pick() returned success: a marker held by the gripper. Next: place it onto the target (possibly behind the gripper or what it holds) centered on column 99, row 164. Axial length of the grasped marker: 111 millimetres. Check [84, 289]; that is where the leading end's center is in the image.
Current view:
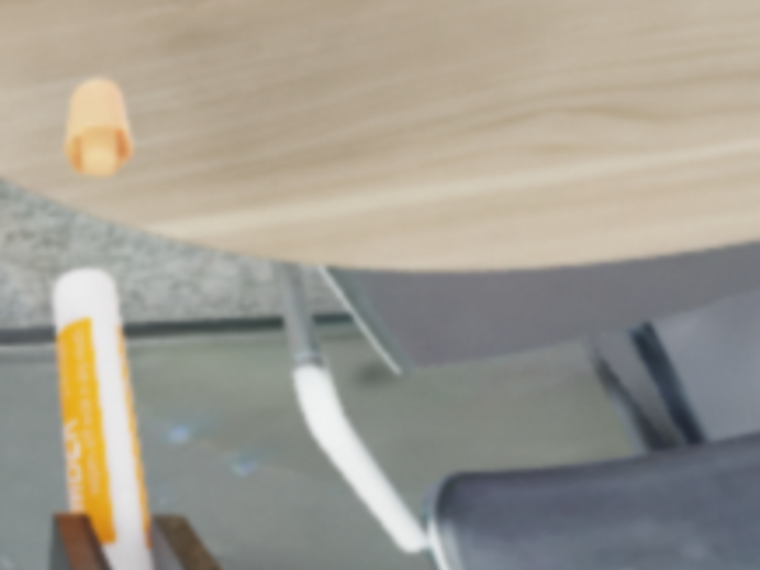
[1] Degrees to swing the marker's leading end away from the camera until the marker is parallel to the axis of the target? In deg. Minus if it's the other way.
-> -1

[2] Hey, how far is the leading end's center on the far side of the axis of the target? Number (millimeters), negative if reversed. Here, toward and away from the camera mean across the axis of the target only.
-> 14.8

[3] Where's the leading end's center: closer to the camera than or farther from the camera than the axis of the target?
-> farther

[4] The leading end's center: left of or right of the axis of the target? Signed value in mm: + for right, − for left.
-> -5.7

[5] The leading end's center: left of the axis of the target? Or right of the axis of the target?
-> left

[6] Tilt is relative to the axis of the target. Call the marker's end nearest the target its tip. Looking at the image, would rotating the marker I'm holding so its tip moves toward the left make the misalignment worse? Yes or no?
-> Yes

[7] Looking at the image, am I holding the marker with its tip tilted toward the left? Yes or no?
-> Yes

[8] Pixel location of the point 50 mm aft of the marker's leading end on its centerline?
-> [101, 442]

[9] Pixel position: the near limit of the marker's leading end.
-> [82, 268]

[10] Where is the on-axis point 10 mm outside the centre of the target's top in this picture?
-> [100, 188]

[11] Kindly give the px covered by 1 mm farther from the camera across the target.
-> 2.8

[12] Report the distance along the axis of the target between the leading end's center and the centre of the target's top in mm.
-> 33.8 mm

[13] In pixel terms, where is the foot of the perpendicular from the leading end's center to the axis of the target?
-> [103, 250]

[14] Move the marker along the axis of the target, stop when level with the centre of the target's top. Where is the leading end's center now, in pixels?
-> [81, 204]

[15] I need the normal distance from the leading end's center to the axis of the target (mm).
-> 15.8 mm
